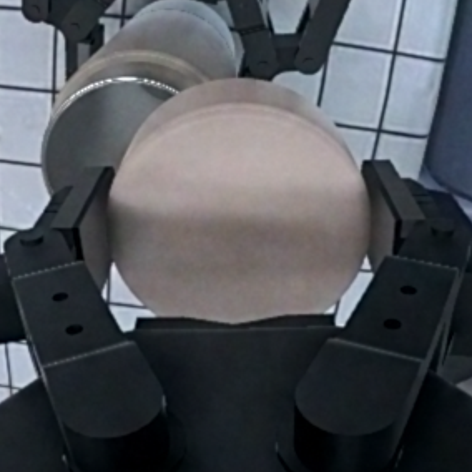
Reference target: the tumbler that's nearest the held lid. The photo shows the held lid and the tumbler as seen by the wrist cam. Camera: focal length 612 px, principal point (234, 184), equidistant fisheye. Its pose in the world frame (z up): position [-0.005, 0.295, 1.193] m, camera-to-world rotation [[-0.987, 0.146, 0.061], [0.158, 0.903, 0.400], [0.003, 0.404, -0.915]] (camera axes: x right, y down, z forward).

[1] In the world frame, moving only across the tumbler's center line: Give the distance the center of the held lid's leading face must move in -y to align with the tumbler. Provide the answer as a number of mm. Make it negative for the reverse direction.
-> 5
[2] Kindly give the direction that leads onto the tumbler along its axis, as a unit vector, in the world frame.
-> [0.00, 0.00, -1.00]
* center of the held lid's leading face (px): (238, 192)
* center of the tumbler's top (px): (130, 168)
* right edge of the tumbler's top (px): (224, 186)
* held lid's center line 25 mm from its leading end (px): (238, 236)
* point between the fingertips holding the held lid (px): (238, 198)
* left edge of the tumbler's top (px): (39, 151)
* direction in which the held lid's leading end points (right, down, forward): [0.00, -0.40, 0.92]
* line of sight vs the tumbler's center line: 24 deg
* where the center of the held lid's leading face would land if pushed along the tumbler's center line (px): (238, 169)
